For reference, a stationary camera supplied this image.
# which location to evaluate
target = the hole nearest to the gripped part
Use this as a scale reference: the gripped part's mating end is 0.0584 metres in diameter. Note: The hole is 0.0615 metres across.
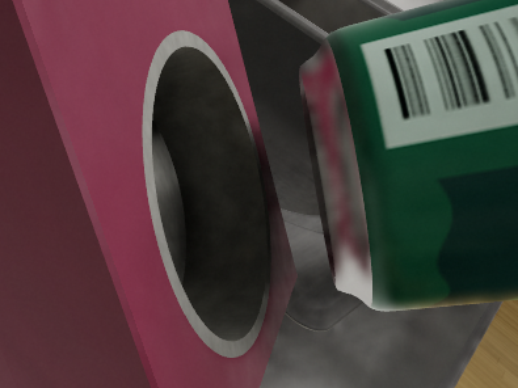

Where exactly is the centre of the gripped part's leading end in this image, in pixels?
(316,179)
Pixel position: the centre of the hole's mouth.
(221,192)
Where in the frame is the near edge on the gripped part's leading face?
(321,178)
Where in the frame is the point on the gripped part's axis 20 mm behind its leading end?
(422,160)
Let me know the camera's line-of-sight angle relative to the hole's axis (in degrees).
71
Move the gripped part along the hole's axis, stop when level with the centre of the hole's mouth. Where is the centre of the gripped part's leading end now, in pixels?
(240,192)
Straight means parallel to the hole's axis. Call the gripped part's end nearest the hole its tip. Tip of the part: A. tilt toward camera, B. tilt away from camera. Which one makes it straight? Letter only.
B
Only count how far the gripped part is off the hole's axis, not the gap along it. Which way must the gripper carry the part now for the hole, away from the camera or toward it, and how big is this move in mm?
Toward the camera, 13.1 mm.
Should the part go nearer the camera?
Yes
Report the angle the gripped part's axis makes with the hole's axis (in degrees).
12
